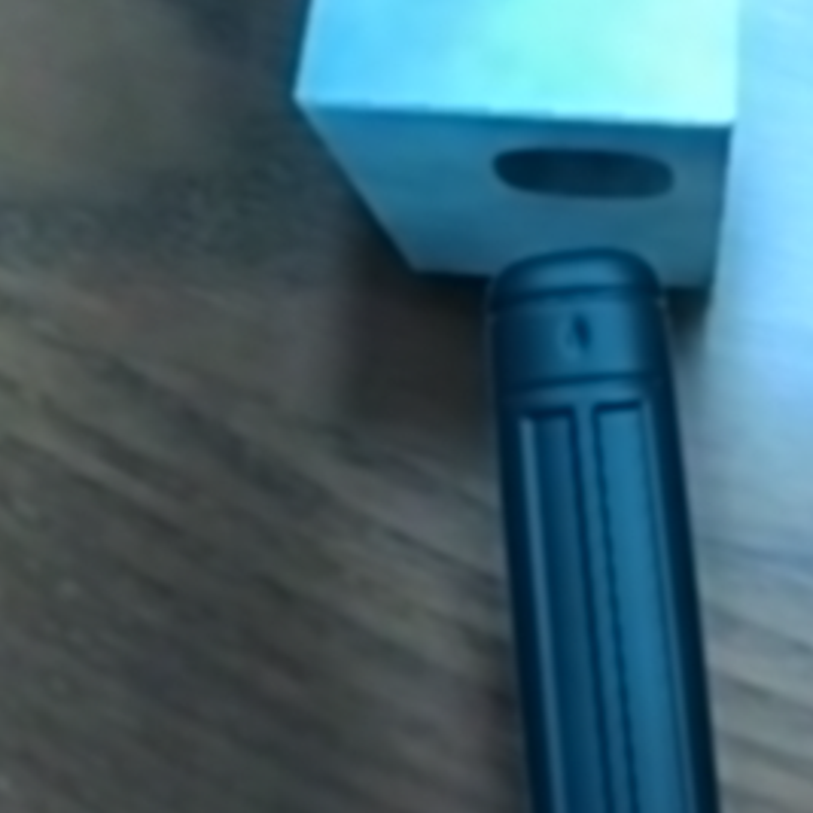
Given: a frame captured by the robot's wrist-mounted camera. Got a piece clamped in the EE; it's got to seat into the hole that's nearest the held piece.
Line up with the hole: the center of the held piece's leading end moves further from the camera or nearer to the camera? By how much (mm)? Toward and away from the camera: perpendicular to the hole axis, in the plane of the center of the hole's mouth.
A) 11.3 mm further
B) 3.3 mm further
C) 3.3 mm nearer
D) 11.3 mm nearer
A
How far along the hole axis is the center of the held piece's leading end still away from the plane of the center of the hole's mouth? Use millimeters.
12.2 mm
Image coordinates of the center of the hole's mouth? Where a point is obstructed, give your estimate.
(583, 174)
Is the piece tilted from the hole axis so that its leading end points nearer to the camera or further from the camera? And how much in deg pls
Further, 7°
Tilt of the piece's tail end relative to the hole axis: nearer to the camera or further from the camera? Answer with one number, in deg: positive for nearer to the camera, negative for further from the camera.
7
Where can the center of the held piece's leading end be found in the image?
(571, 259)
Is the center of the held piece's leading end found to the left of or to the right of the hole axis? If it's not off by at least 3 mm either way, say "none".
none
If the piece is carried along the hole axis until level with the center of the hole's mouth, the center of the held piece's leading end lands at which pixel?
(581, 134)
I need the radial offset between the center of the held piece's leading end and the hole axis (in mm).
11.3 mm
